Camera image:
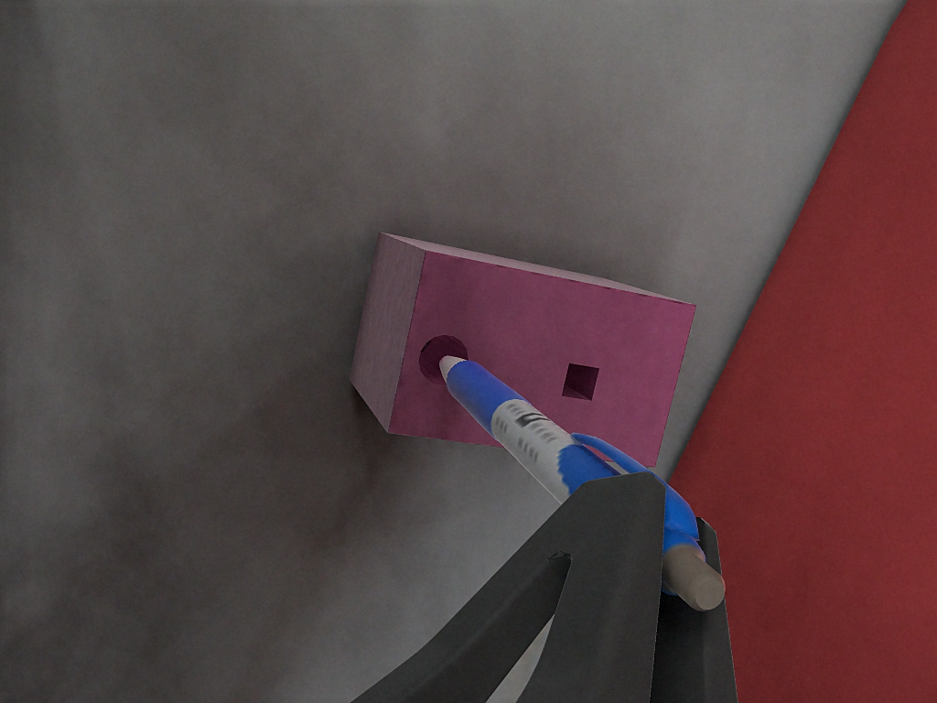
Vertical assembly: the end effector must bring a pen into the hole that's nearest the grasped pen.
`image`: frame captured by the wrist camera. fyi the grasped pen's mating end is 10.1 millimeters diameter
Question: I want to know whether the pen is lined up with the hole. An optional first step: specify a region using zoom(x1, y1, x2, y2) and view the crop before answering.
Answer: zoom(400, 300, 510, 410)
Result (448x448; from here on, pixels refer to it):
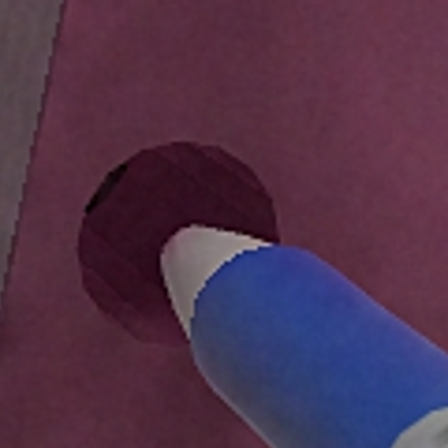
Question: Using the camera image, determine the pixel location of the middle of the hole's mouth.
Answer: (178, 244)
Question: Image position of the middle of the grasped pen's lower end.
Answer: (192, 258)
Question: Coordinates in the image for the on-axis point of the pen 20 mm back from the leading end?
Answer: (267, 322)
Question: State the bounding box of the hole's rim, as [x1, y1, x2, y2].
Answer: [76, 140, 279, 346]
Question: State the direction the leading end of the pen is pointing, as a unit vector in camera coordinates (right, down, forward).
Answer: [-0.25, -0.18, 0.95]
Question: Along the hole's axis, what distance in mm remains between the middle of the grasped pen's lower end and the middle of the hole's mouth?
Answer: 3 mm
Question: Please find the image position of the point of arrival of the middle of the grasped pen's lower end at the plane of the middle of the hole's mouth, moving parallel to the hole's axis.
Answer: (178, 246)
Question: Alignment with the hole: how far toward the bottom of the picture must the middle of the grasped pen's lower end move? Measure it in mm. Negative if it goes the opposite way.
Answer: 0
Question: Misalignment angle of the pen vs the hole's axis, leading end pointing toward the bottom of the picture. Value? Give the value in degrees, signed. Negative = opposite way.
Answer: 2
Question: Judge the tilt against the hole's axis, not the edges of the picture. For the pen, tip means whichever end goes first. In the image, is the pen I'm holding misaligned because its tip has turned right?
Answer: Yes
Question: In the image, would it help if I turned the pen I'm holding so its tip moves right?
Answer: No
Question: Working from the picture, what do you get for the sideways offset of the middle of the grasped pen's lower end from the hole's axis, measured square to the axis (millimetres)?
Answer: 0
